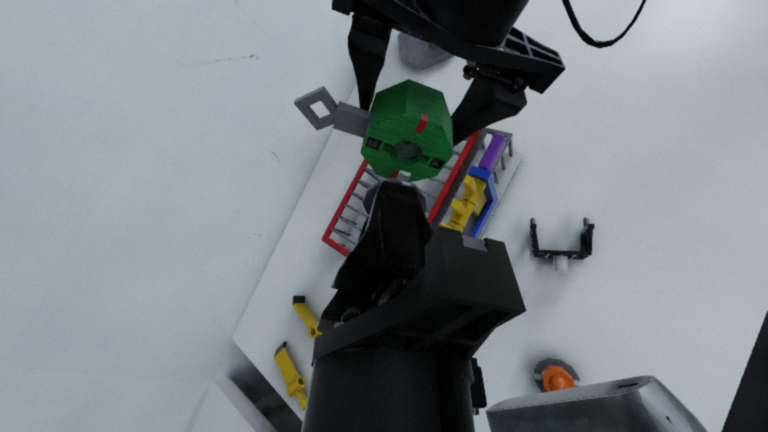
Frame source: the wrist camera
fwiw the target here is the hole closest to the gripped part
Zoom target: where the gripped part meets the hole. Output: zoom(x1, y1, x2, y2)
zoom(340, 110, 480, 250)
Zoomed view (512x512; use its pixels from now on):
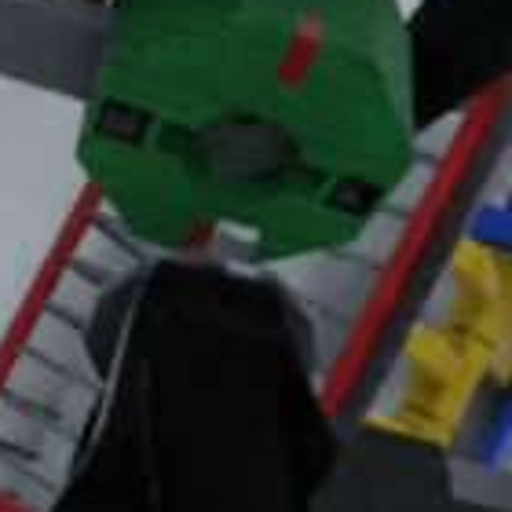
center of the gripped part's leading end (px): (206, 289)
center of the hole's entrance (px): (240, 159)
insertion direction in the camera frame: [0.10, -0.84, 0.53]
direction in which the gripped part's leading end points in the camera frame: [0.10, -0.74, 0.66]
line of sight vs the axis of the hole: 45 degrees
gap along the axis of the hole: 38.2 mm
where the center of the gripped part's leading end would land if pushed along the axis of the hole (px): (220, 143)

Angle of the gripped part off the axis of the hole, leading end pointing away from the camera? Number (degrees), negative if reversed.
10

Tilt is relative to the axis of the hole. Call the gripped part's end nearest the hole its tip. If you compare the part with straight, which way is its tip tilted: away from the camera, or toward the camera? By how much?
Away from the camera, 10 degrees

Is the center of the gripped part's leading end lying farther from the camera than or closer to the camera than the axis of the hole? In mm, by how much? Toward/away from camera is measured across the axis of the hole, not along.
closer, 4.3 mm

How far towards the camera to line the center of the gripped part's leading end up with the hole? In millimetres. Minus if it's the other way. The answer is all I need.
-4.3
